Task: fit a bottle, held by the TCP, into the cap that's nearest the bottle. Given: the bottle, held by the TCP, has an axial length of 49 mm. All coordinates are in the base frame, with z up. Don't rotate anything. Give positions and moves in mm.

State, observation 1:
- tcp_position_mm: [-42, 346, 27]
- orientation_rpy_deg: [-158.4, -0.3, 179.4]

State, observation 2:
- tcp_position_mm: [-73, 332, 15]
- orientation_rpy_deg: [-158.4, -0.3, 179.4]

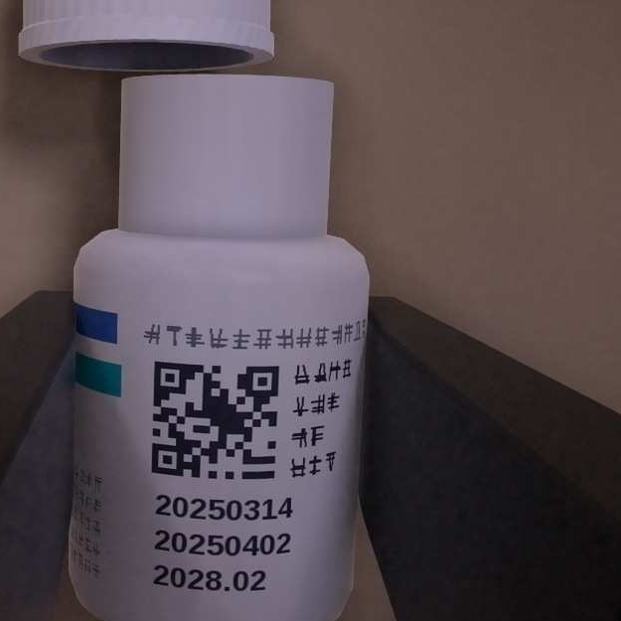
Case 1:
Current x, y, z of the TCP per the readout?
[-73, 332, 15]
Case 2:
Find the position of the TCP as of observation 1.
[-42, 346, 27]
